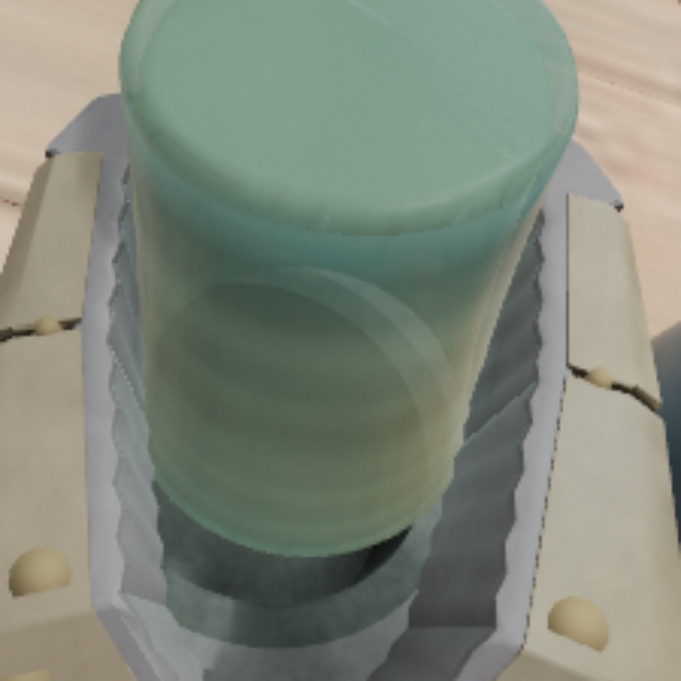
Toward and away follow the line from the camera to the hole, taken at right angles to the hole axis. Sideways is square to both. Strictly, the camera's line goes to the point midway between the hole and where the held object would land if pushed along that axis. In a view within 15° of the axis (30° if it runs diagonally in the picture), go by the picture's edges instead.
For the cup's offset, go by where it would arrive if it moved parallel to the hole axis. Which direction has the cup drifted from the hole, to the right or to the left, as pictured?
It has drifted to the right.
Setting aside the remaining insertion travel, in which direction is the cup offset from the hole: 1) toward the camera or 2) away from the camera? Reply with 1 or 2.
2
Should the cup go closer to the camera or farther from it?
Closer
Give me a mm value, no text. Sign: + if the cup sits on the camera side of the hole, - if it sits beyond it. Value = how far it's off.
-5.8
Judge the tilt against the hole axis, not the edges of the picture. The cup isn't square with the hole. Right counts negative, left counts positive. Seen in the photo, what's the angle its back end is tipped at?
13°
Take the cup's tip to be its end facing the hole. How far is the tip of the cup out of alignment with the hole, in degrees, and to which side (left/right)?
13 degrees, right
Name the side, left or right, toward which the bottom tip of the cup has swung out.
right
